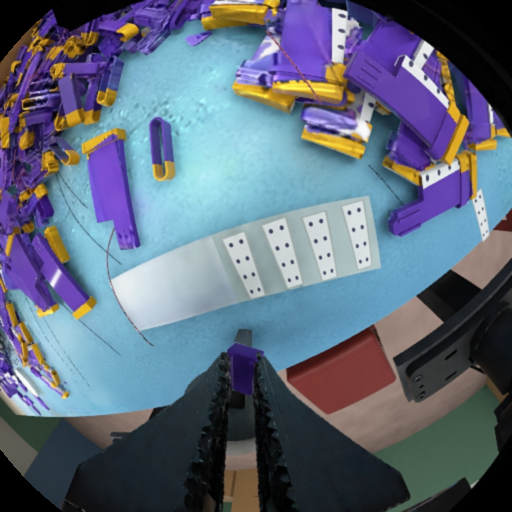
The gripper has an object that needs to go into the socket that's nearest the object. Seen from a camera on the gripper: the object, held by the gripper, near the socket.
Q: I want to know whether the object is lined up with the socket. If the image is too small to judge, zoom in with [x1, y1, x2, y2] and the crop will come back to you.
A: [200, 330, 300, 430]
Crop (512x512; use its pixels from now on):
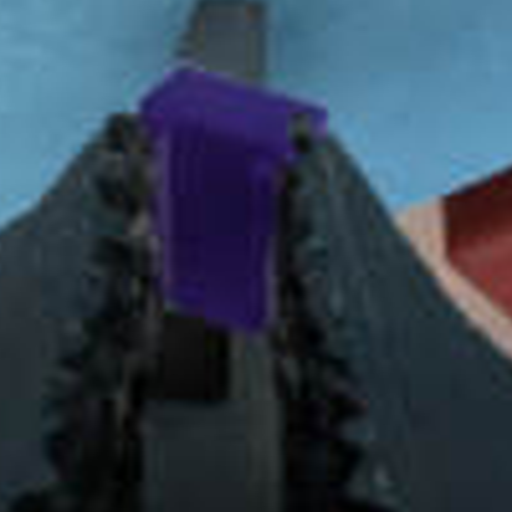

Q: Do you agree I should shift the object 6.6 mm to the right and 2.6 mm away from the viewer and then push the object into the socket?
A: Not yet. That move goes the wrong way. Tilt the object's tail end 5.4 deg toward the viewer, pivoting on its leading end. Turn it 21.1 deg anticlockwise, as seen from its tail end. Move the object 6.6 mm to the left and 2.6 mm away from the viewer. Then push it straight in.

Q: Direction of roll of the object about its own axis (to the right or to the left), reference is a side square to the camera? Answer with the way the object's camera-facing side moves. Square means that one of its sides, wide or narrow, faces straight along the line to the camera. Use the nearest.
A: Left

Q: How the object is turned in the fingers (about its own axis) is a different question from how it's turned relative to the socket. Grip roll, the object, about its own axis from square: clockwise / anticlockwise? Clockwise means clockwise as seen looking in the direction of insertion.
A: Clockwise
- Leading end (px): (230, 301)
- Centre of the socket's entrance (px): (162, 354)
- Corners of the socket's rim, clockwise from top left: (99, 303), (242, 319), (230, 407), (77, 387)
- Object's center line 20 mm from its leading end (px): (232, 140)
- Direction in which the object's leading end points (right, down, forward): [-0.04, 0.97, 0.23]
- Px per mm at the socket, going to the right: 10.0
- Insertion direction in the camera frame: [-0.04, 0.95, 0.32]
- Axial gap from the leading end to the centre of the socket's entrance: 12.7 mm
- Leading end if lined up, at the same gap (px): (157, 280)
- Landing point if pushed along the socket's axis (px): (229, 374)
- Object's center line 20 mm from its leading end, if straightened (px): (231, 155)
